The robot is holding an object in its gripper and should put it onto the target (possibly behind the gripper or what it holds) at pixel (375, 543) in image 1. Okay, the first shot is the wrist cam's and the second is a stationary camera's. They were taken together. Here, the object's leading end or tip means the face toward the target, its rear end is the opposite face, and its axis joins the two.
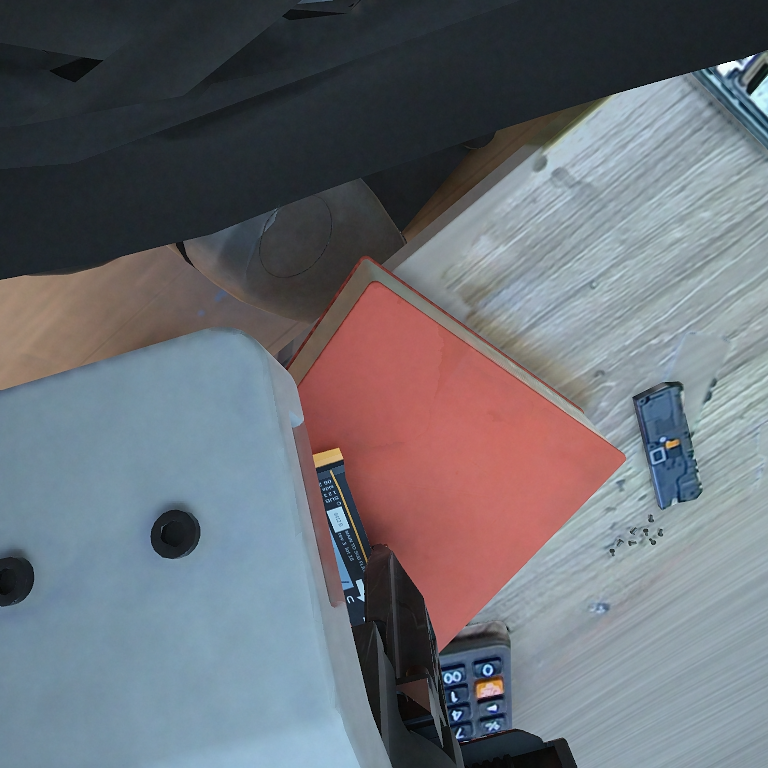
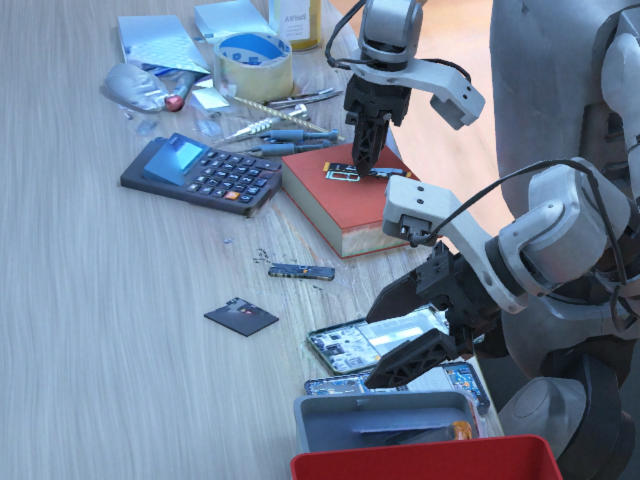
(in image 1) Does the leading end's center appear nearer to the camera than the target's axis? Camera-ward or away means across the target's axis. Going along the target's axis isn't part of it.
yes
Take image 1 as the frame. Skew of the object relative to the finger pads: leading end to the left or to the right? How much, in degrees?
Hard to tell from this view: somewhere between 20° left and 17° right. I'd look again from closer, or from another side.
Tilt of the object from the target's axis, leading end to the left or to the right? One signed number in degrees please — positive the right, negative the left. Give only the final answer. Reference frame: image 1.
1
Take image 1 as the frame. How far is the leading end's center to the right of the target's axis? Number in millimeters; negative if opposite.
-10.2
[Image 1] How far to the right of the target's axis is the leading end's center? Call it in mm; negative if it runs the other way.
-10.2
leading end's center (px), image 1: [348, 553]
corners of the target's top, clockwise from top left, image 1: [373, 278], [633, 455], [376, 719], [126, 628]
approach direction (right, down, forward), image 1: [-0.11, -0.42, 0.90]
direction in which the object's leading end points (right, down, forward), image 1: [-0.10, -0.41, 0.90]
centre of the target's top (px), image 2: [361, 180]
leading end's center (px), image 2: [366, 173]
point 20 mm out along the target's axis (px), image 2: [361, 164]
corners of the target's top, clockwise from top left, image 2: [280, 156], [379, 136], [446, 205], [341, 228]
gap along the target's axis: 4.3 mm
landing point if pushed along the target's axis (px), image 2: [366, 176]
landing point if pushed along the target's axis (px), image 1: [348, 545]
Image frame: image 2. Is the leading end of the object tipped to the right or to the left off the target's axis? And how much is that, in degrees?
left, 1°
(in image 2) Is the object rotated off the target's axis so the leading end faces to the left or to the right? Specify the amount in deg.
left, 1°
